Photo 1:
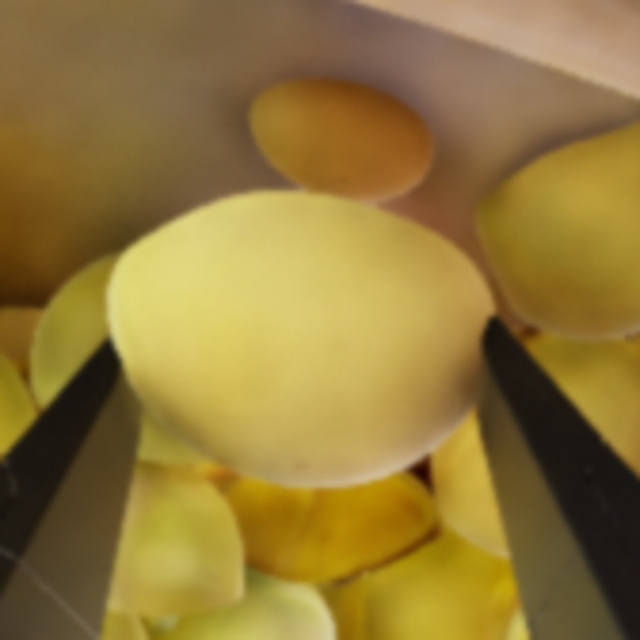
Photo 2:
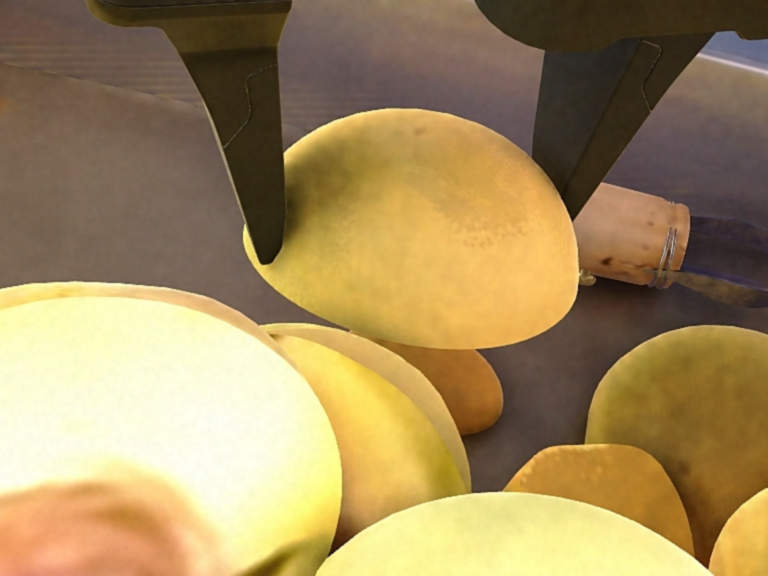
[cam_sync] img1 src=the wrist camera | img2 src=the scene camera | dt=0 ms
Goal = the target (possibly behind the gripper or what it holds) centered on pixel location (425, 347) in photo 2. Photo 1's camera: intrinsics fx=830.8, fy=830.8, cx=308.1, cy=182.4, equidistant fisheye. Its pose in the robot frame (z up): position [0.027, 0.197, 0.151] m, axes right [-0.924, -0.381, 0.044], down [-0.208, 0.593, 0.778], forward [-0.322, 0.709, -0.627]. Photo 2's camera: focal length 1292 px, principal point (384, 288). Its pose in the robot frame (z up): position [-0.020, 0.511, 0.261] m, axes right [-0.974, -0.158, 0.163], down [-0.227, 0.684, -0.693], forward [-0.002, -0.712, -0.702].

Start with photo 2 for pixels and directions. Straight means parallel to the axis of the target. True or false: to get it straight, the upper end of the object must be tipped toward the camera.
True
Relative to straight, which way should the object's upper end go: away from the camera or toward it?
Its upper end should go toward the camera.
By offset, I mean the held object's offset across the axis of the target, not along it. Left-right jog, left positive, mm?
-8.2 mm
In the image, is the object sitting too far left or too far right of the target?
Left
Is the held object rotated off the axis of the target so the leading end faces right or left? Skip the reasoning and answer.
right
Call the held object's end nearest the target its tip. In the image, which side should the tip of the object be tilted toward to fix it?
Left
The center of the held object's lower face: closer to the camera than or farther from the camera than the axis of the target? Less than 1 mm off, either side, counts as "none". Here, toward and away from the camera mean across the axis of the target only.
closer
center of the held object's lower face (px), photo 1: (305, 321)
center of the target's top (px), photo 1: (346, 182)
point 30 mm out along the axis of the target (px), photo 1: (358, 314)
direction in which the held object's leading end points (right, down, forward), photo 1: [-0.03, -0.69, 0.73]
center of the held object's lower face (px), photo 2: (410, 255)
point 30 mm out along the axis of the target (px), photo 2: (451, 252)
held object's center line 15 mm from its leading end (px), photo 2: (420, 195)
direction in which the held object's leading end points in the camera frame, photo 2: [-0.12, 0.78, 0.61]
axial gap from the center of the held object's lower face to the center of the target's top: 0.0306 m
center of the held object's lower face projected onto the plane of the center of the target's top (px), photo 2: (386, 352)
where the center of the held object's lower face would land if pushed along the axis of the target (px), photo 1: (299, 185)
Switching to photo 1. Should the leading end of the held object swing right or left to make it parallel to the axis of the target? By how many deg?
0°
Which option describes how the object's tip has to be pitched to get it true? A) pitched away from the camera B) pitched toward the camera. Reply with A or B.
B
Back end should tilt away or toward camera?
away
